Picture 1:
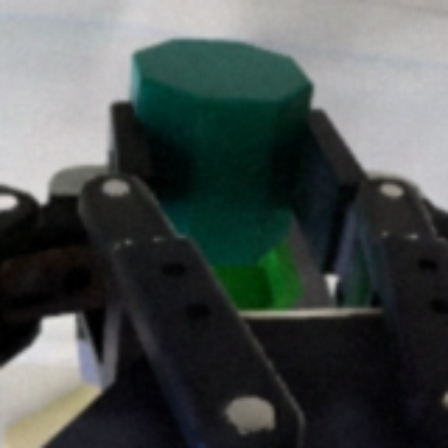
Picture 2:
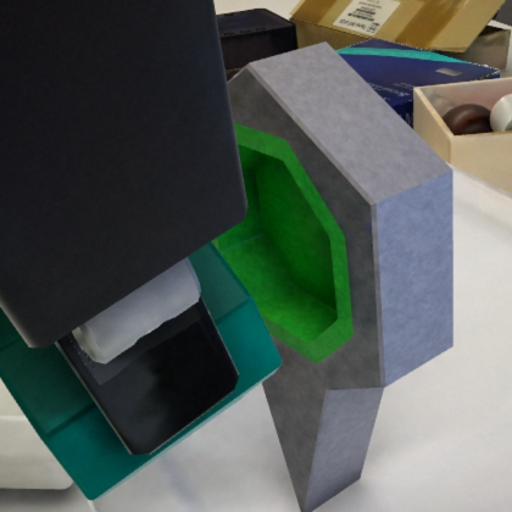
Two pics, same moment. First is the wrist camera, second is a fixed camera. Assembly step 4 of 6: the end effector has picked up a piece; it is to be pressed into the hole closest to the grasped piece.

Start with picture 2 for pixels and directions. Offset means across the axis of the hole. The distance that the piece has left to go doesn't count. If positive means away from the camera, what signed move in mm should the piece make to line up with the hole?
-3 mm
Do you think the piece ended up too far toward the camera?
No
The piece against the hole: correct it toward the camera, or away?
toward the camera
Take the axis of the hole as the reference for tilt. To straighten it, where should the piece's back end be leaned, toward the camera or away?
It should be leaned toward the camera.
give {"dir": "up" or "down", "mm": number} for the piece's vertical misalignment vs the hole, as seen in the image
{"dir": "down", "mm": 4}
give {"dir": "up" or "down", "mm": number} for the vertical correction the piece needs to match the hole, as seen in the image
{"dir": "up", "mm": 4}
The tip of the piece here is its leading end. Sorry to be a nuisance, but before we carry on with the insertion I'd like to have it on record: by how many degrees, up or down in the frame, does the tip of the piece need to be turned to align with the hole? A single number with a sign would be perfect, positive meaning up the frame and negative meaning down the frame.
-9.6°
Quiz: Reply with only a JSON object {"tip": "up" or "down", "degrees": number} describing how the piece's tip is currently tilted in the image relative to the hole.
{"tip": "up", "degrees": 9.6}
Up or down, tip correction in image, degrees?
Down 9.6°
